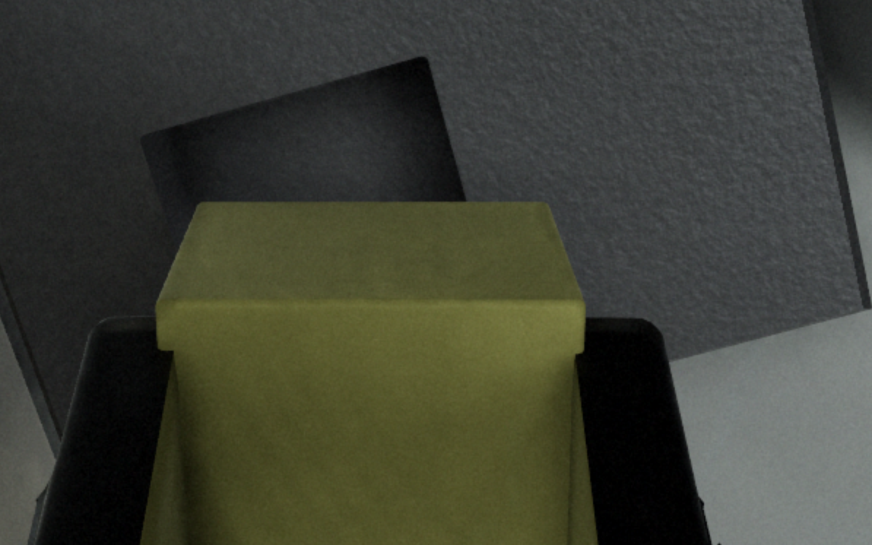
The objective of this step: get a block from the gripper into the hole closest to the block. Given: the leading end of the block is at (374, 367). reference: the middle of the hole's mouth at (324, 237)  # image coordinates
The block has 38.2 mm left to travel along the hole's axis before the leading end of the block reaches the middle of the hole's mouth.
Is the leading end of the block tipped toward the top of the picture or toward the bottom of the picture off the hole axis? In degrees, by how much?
up, 1 degree
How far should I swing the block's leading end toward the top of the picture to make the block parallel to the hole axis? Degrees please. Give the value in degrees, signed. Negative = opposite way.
-1
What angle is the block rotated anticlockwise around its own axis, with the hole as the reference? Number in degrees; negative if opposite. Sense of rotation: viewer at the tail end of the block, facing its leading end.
-16
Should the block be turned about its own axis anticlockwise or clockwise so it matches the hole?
anticlockwise
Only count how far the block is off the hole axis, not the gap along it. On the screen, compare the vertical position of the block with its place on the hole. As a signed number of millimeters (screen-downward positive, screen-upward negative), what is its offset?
+2.5 mm
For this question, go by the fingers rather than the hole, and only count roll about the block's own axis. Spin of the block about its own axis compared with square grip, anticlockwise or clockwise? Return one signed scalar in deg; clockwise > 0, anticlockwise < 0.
0
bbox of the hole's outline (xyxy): [138, 54, 503, 409]
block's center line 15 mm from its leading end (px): (372, 428)
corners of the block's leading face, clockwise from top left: (197, 200), (550, 200), (539, 523), (210, 523)
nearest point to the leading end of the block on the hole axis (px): (303, 339)
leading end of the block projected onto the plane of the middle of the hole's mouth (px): (382, 261)
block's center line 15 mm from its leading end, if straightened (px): (370, 423)
